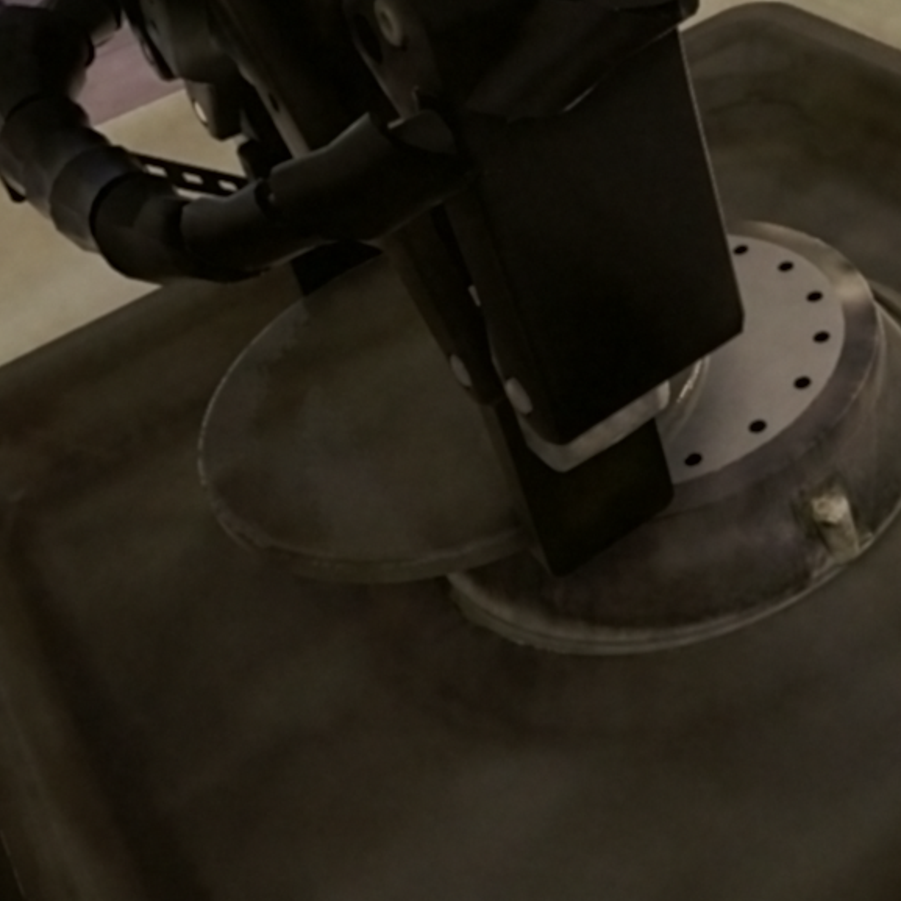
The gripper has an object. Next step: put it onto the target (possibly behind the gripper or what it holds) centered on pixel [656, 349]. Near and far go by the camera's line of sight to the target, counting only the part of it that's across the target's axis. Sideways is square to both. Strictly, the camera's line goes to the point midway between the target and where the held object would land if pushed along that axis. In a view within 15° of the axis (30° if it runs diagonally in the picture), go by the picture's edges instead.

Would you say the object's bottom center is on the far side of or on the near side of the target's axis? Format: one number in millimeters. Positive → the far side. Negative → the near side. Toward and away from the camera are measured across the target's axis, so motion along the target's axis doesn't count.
-2.3

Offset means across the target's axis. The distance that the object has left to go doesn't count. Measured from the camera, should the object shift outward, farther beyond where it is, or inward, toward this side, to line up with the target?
Outward

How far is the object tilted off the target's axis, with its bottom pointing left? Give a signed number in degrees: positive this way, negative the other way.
+2

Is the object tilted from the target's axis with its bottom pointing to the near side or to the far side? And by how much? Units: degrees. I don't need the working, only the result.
1° to the far side

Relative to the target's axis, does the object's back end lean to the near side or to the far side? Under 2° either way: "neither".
neither
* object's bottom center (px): [467, 384]
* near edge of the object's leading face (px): [508, 559]
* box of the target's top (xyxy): [465, 235, 844, 491]
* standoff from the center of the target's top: 8.9 mm
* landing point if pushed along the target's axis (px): [482, 423]
